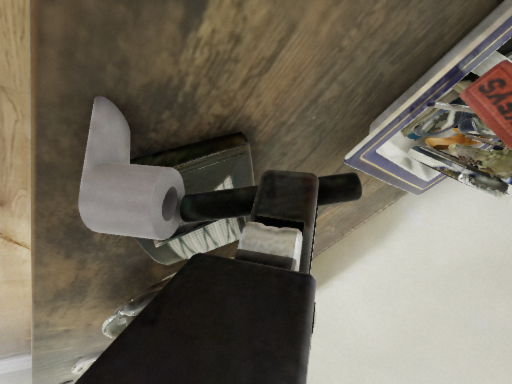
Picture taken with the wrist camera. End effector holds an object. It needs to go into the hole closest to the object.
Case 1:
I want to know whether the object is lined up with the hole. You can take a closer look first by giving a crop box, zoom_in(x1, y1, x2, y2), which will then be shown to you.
zoom_in(150, 130, 280, 260)
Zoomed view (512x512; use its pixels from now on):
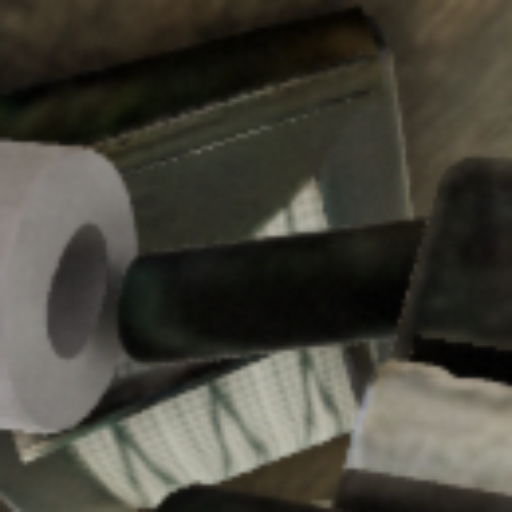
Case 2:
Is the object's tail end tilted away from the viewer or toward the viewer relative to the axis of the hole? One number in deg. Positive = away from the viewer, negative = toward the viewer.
-3
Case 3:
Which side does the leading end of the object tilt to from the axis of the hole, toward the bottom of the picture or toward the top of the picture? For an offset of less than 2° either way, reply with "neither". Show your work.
Leading end at (131, 311)
30 mm back along its center line: (400, 275)
If it were straight, that would be at (403, 339)
The difference has a component of 62.9 px toward the top of the picture
At about 9.57 px/mm, that's 62.9 / 9.57 = 6.6 mm
Its tail end leans asin(6.6 / 30) = 13° that way, so its leading end points toward the bottom of the picture
Answer: down
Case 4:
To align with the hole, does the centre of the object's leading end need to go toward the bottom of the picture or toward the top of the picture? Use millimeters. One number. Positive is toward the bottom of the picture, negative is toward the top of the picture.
-1.6
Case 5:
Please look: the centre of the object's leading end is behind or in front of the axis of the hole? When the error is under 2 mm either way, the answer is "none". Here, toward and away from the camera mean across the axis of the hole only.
behind
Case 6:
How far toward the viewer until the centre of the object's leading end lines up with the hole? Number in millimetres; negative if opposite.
9.0
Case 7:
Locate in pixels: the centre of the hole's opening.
(79, 290)
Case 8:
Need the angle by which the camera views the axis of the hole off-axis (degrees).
65°
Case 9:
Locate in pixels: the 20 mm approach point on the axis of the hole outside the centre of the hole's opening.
(273, 310)
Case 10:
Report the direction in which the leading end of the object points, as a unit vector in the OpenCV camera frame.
[-0.98, 0.13, 0.15]
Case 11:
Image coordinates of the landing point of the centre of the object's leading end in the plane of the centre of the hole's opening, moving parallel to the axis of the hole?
(114, 309)
